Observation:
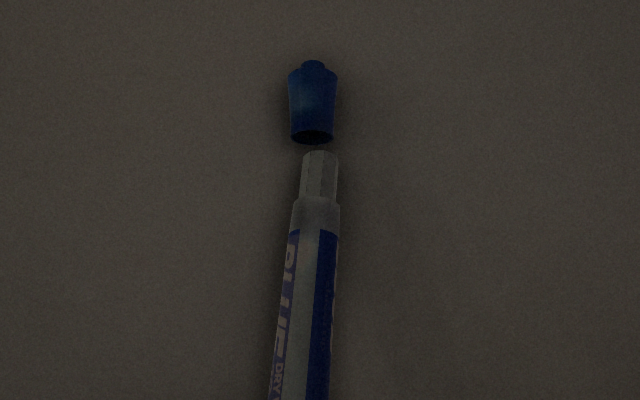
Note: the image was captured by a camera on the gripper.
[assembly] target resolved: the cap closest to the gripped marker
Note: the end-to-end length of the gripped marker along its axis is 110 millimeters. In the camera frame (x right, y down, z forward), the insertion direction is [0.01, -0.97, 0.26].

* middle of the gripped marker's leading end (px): [321, 159]
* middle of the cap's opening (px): [311, 137]
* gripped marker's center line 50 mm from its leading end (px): [308, 294]
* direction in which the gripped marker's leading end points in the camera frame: [0.08, -0.89, 0.45]
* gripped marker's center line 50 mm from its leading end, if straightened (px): [319, 301]
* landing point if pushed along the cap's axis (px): [321, 138]
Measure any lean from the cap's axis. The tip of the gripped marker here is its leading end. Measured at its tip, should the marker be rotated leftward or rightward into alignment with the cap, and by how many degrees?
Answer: Leftward, 4°
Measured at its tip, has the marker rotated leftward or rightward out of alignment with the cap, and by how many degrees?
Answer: Rightward, 4°
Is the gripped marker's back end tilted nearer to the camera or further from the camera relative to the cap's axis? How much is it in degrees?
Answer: nearer, 12°
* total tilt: 13°
